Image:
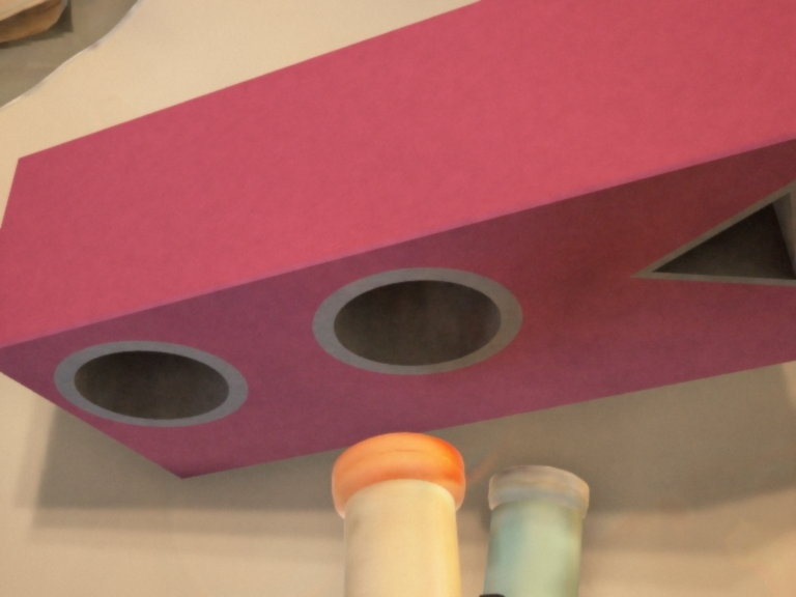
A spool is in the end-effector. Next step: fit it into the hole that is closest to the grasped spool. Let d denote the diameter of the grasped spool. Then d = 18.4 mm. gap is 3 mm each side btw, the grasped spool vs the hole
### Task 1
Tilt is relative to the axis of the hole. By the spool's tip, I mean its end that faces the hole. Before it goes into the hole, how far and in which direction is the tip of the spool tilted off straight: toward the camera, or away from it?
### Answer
12° away from the camera
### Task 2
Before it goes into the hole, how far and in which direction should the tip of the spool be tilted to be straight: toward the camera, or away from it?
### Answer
12° toward the camera
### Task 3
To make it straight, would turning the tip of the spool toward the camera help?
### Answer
Yes
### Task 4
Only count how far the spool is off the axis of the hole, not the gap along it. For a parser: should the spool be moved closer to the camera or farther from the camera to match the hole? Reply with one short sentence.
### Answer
It should be moved closer to the camera.
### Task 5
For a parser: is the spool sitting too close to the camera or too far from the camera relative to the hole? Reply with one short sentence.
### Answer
It is too far from the camera.
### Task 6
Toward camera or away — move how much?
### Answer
6.2 mm toward the camera.
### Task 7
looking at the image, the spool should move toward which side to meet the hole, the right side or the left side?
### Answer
the right side
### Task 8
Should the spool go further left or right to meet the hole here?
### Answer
right
